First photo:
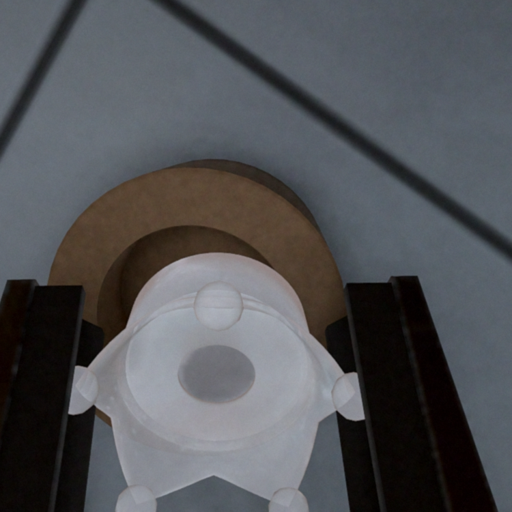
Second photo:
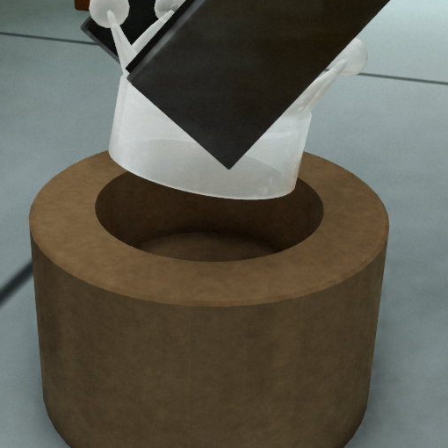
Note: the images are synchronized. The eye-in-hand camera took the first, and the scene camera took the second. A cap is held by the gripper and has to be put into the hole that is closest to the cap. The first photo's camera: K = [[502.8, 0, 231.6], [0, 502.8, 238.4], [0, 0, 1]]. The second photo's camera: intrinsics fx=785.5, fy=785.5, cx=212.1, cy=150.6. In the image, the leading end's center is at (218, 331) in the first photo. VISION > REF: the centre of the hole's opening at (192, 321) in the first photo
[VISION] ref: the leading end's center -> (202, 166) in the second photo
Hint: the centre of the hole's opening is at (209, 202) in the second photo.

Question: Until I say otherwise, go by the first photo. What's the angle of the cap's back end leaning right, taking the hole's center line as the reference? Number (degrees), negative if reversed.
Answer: +9
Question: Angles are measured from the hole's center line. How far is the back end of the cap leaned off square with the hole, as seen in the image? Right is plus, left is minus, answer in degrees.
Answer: 9°
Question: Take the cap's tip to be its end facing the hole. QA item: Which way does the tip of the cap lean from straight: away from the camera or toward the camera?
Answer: The tip leans 10° toward the camera.
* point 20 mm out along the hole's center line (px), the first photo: (175, 359)
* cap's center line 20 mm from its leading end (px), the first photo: (216, 393)
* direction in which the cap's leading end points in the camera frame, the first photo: [-0.01, -0.40, 0.92]
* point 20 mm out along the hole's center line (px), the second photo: (211, 108)
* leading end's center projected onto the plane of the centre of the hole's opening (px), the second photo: (201, 188)
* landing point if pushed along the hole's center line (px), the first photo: (220, 323)
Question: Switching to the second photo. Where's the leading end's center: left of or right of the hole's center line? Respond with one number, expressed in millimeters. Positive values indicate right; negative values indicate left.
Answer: -1.6
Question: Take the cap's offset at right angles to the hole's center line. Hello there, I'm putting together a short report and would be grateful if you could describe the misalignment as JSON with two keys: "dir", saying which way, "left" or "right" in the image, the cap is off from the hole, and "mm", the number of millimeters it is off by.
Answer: {"dir": "left", "mm": 1.6}
